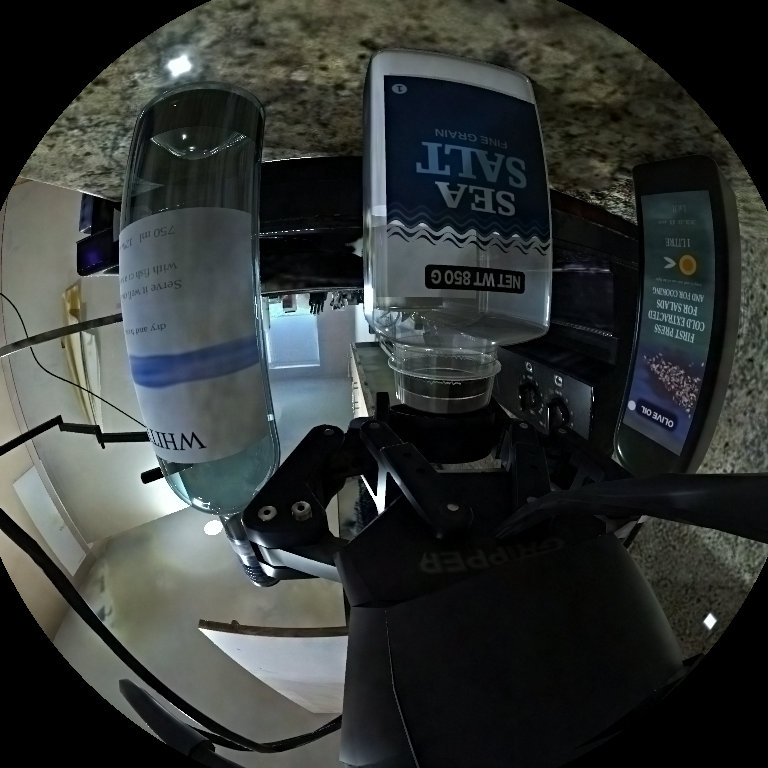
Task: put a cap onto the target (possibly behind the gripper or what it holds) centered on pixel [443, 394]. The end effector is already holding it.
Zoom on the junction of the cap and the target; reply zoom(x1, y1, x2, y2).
zoom(390, 310, 580, 500)
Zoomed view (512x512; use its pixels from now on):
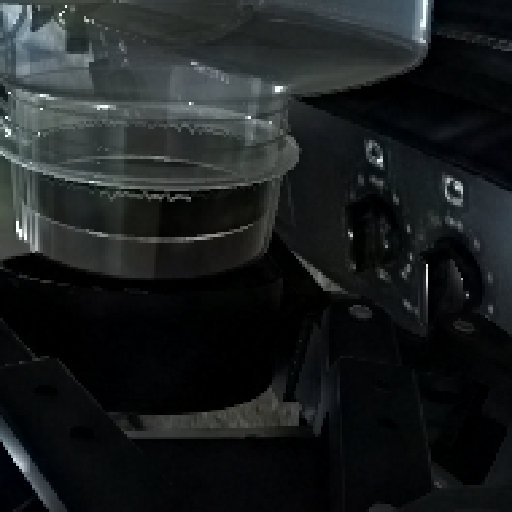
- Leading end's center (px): (138, 267)
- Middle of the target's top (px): (142, 228)
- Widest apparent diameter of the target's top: 255 px
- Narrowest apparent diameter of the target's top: 92 px
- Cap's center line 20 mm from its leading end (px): (132, 369)
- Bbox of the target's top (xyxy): [14, 188, 269, 281]
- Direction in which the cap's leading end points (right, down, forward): [0.03, -1.00, -0.06]
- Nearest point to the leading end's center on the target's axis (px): (140, 262)
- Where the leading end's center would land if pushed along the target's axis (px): (140, 232)
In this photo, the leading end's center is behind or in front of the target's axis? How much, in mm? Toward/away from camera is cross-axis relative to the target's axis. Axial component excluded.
In front, 2.5 mm
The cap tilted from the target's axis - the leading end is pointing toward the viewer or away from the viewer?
Away
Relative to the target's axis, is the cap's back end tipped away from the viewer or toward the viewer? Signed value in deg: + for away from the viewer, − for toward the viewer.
-15
